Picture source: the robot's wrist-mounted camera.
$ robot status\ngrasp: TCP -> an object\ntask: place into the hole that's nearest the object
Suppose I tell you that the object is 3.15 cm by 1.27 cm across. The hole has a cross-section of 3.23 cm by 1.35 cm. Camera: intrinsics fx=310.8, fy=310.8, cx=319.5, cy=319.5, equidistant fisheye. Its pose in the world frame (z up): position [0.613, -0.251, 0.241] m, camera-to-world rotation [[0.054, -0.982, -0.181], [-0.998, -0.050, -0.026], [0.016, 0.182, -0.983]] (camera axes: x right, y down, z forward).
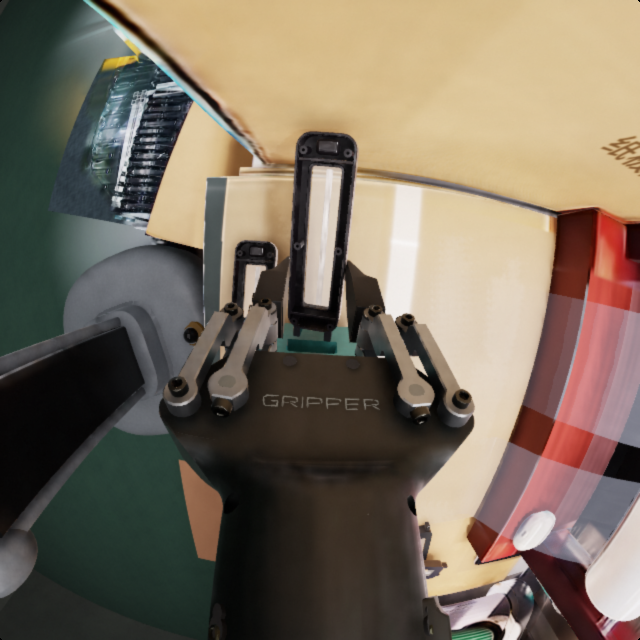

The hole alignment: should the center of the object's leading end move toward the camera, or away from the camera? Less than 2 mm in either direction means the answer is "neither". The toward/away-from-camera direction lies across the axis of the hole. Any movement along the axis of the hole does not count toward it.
Toward
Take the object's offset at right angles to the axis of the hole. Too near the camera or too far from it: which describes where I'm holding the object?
Too far from it.
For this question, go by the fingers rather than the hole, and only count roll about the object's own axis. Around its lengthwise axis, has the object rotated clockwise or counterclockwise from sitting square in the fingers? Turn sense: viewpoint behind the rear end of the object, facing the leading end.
Clockwise
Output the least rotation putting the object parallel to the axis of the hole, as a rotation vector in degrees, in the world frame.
[0, 0, 0]
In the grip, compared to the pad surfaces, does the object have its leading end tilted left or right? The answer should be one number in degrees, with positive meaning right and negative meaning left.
0
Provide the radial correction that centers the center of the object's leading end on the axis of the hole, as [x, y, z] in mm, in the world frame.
[-1.8, 0.1, 4.9]
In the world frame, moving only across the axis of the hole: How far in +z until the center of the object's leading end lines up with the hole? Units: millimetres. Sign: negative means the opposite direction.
4.9
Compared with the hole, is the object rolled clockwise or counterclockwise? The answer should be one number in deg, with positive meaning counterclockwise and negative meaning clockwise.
-11
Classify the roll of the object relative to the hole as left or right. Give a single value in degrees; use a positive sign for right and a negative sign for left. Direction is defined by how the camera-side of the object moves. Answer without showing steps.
-11
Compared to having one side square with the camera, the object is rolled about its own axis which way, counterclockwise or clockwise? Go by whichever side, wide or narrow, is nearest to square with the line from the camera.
Clockwise
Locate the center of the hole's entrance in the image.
(311, 346)
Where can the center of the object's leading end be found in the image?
(312, 336)
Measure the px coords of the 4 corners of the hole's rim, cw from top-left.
(287, 338), (336, 341), (337, 354), (285, 350)
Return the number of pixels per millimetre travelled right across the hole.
1.6
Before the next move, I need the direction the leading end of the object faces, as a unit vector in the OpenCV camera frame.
[-0.08, 0.86, 0.50]
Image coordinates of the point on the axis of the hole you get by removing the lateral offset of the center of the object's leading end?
(312, 340)
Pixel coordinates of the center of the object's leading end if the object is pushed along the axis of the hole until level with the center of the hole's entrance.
(312, 341)
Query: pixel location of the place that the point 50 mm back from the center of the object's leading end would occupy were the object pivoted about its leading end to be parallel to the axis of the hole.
(318, 262)
